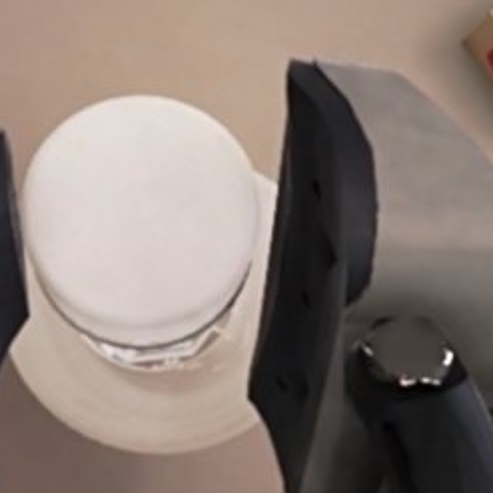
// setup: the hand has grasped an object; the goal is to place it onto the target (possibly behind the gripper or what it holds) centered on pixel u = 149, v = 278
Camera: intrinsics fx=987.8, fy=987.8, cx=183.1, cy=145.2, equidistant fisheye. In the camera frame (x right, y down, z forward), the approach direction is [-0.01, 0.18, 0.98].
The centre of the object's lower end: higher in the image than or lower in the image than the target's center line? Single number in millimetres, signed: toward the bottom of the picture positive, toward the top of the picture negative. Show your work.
Leading end at (141, 240), target at (149, 278)
Gap along the axis ≈ 6.5 mm
Pushed straight on, it lands at (143, 244)
Its miss has a component of 34.4 px toward the top of the picture
Scale that way ≈ 6.59 px/mm
Offset = 34.4 / 6.59 = 5.2 mm
So: -5.2
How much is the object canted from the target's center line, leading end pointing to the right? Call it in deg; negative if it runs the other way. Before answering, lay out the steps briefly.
Leading end at (141, 240)
20 mm back along its center line: (138, 206)
If it were straight, that would be at (137, 227)
The difference has a component of 1.4 px to the right
At about 7.99 px/mm, that's 1.4 / 7.99 = 0.2 mm
Its back end leans asin(0.2 / 20) = 1° that way, so its leading end points to the left
So: -1
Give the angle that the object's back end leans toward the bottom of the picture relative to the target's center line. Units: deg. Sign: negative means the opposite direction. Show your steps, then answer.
Leading end at (141, 240)
20 mm back along its center line: (138, 206)
If it were straight, that would be at (137, 227)
The difference has a component of 20.9 px toward the top of the picture
At about 7.95 px/mm, that's 20.9 / 7.95 = 2.6 mm
Its back end leans asin(2.6 / 20) = 7° that way, so its leading end points toward the bottom of the picture
So: -7
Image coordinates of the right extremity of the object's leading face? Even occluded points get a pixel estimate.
(253, 240)
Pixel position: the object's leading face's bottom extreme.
(141, 351)
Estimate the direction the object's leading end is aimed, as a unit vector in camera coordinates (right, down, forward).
[-0.02, 0.30, 0.95]
